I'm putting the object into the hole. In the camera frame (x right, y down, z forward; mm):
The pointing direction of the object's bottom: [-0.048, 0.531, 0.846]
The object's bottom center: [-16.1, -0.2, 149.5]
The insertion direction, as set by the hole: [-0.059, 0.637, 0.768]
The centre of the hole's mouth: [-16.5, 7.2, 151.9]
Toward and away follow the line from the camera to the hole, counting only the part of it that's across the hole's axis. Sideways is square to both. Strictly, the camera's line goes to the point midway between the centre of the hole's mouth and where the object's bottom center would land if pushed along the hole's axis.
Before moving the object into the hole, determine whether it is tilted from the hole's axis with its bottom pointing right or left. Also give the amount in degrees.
right, 1 deg

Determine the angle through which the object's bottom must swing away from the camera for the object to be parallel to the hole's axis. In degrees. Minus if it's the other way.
-7

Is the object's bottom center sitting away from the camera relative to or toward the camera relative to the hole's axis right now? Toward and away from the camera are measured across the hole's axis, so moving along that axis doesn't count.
away

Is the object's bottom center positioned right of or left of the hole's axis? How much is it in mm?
right, 0.4 mm
